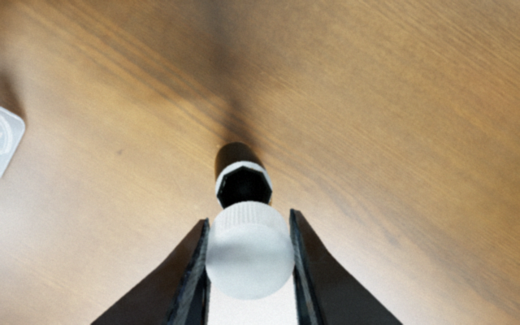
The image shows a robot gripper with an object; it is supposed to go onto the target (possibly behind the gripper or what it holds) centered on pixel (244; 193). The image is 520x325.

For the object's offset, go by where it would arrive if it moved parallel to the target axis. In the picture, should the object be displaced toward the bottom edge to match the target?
No

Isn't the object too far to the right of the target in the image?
Yes

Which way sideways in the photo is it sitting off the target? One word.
right

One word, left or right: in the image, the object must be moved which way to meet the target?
left

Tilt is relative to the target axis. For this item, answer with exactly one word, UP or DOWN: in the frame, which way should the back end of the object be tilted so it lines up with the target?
UP
